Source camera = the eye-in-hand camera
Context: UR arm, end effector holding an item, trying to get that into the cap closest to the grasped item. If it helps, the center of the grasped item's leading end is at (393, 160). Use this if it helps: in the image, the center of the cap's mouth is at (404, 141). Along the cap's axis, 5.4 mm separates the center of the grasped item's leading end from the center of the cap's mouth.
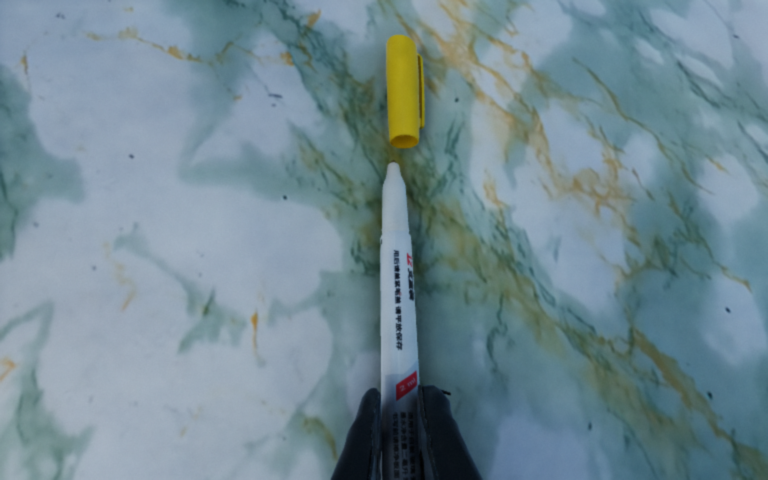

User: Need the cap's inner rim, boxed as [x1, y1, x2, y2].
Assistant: [391, 135, 417, 148]
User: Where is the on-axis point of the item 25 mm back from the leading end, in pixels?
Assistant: (395, 217)
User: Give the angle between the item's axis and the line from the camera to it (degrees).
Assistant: 49.1°
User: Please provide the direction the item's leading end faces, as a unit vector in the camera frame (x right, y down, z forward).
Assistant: [-0.01, -0.87, 0.49]
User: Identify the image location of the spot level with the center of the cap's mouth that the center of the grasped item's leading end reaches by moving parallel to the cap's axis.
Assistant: (392, 147)
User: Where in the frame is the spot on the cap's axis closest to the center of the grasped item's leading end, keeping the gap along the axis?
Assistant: (404, 155)
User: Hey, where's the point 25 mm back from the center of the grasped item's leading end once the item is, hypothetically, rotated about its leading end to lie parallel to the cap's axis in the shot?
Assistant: (394, 225)
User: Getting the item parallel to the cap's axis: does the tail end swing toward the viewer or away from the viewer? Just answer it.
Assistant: away
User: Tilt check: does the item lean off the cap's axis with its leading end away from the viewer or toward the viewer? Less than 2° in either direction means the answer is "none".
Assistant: away
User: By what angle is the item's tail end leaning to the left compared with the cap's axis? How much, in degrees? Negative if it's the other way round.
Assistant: -0.7
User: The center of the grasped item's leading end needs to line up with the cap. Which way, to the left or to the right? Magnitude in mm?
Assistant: right, 4 mm
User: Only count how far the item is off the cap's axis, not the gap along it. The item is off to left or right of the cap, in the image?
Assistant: Left
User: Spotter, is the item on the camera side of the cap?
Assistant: No
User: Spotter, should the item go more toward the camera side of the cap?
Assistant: Yes
